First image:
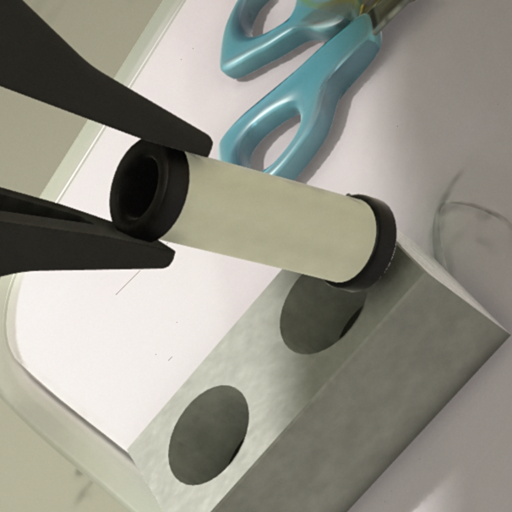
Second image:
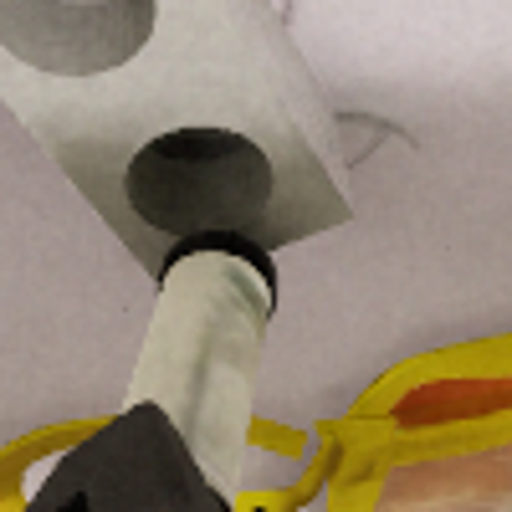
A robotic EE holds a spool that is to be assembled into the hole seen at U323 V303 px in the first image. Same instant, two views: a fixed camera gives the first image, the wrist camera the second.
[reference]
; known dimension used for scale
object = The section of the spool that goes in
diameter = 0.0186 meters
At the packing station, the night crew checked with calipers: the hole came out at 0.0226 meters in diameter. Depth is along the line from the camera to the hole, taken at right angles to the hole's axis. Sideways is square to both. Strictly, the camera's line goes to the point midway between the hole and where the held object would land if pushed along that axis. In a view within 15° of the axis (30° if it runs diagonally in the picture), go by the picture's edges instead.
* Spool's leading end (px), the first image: (364, 245)
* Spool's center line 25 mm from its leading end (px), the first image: (266, 216)
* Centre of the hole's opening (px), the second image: (199, 184)
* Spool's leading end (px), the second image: (220, 278)
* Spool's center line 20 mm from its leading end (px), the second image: (201, 363)
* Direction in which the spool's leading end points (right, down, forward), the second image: [0.12, -0.48, 0.87]
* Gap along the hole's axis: 5.4 mm
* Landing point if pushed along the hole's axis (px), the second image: (218, 252)
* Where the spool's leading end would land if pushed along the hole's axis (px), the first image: (381, 258)
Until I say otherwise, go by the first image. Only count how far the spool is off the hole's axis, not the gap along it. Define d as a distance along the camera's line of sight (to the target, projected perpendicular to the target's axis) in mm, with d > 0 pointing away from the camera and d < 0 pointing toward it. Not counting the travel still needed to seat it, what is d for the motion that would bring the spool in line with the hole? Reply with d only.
6.3
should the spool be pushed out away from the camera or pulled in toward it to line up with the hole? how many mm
pushed out away from the camera, 6.3 mm
